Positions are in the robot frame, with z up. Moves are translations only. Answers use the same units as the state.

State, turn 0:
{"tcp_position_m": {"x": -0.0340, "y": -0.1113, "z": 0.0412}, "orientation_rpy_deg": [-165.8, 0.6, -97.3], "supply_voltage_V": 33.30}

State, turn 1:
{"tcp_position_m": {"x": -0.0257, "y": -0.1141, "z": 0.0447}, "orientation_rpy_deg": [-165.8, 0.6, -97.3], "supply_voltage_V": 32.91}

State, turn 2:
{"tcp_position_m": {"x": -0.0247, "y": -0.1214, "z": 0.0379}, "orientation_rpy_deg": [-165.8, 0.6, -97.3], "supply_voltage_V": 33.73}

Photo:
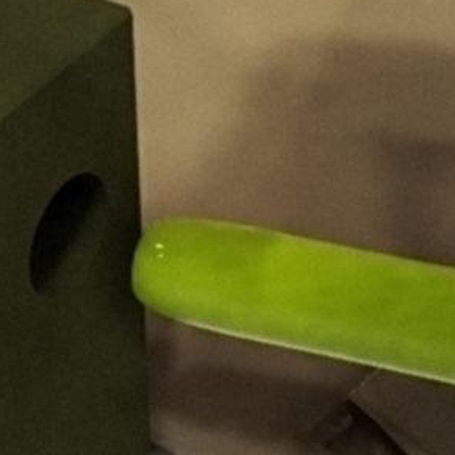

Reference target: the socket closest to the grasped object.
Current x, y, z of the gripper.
{"x": -0.0247, "y": -0.1214, "z": 0.0379}

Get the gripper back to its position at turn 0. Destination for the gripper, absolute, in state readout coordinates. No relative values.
{"x": -0.0340, "y": -0.1113, "z": 0.0412}
